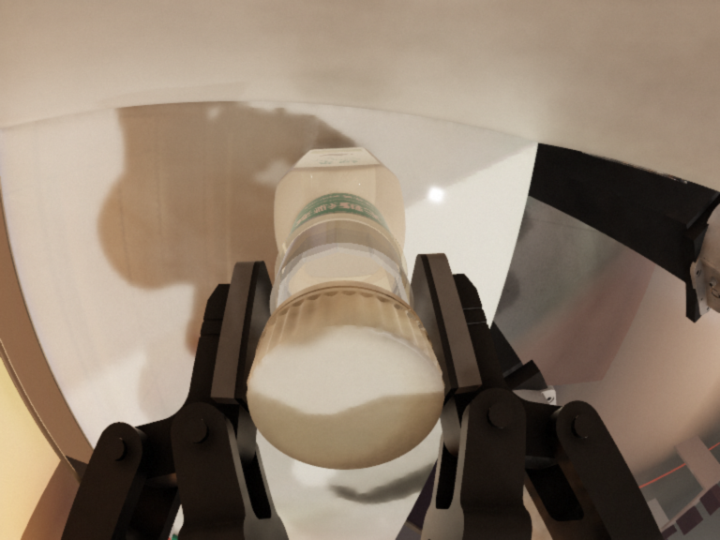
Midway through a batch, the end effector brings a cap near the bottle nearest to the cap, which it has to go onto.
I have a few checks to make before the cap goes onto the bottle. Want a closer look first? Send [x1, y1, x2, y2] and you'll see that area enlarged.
[190, 180, 470, 460]
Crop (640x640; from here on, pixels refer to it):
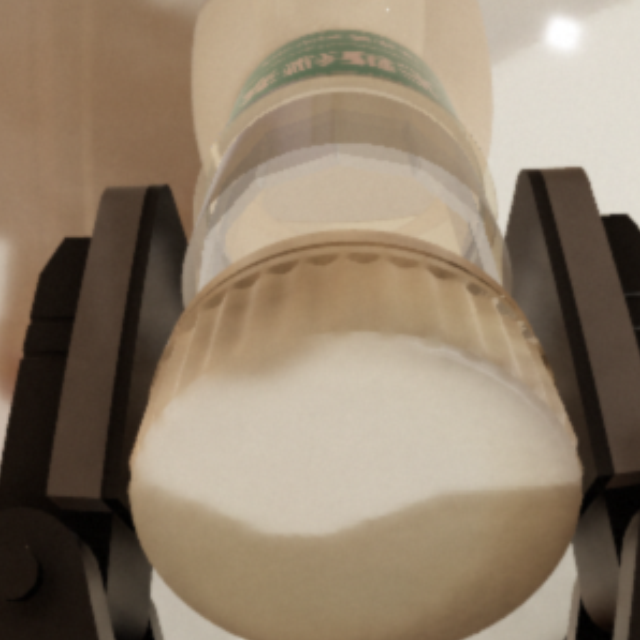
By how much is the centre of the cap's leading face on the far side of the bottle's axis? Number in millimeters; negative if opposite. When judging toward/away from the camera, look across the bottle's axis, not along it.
6
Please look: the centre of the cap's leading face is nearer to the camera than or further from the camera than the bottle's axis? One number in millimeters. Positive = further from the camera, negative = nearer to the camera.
6
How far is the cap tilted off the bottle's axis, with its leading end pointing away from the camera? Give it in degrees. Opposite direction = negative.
5
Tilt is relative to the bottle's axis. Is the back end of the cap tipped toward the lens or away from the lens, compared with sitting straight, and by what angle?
Toward the lens, 5°
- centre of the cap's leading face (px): (354, 408)
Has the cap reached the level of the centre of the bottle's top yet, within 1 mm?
no
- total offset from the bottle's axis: 6 mm
